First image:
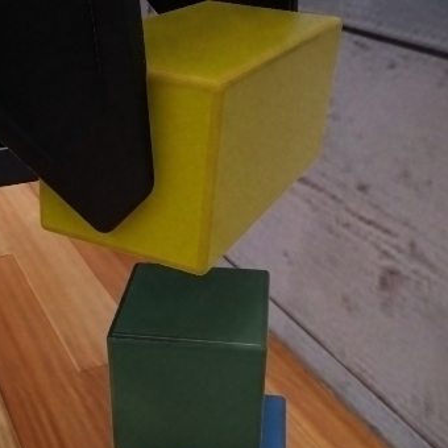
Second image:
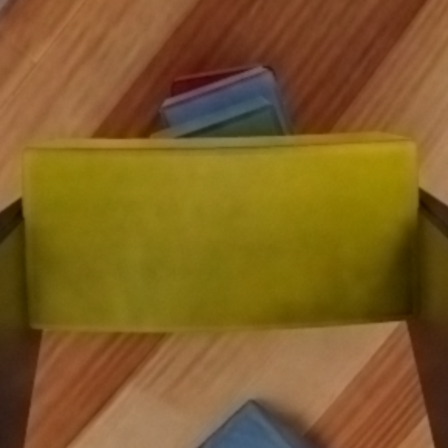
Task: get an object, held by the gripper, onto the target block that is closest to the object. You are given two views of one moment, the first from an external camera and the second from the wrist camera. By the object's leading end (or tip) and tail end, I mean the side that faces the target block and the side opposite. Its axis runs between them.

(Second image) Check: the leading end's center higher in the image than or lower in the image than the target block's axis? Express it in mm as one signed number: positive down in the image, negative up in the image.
0
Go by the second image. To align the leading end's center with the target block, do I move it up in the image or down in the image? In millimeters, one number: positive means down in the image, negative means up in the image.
0
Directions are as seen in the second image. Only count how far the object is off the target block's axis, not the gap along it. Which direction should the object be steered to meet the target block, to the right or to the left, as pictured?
It should be steered to the right.
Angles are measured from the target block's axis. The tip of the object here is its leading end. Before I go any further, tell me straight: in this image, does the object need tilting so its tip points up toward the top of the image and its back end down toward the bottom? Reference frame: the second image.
Yes
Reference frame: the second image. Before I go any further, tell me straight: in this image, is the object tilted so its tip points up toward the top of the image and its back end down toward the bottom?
No
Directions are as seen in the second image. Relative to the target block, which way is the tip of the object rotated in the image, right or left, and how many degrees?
Right, 2 degrees
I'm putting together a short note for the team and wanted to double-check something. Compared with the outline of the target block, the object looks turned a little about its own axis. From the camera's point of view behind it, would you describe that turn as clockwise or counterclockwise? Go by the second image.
Clockwise
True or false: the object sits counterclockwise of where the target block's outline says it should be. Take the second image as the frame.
False.
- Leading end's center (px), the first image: (198, 190)
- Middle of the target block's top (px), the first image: (193, 299)
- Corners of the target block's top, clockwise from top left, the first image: (134, 260), (269, 268), (267, 347), (105, 335)
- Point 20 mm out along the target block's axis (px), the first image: (194, 204)
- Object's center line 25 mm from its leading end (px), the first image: (210, 51)
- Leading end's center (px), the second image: (221, 214)
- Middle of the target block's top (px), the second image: (231, 191)
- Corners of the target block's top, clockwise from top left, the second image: (142, 150), (272, 103), (319, 228), (190, 275)
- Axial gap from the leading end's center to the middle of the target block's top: 22 mm
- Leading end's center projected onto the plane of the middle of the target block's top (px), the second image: (218, 193)
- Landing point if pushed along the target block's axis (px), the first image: (197, 292)
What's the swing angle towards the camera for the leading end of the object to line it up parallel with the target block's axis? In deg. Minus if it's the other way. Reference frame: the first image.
0
